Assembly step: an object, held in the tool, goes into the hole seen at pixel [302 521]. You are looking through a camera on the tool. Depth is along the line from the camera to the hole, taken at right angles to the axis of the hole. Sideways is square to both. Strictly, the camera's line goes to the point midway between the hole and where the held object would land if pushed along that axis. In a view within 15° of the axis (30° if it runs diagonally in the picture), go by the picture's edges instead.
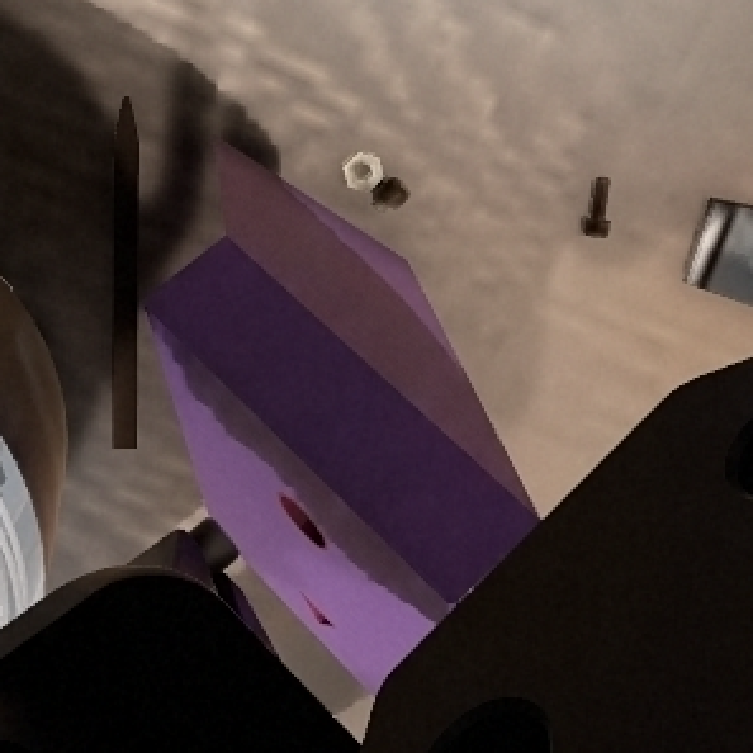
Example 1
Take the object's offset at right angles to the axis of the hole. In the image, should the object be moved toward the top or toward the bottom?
Bottom
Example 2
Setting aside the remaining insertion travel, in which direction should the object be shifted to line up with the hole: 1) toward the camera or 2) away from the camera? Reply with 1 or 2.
2
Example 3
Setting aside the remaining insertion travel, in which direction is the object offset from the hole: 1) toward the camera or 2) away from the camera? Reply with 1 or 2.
1
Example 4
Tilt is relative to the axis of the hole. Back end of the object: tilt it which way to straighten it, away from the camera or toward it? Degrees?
Toward the camera, 12°
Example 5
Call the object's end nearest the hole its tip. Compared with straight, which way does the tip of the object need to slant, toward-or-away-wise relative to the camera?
Away from the camera
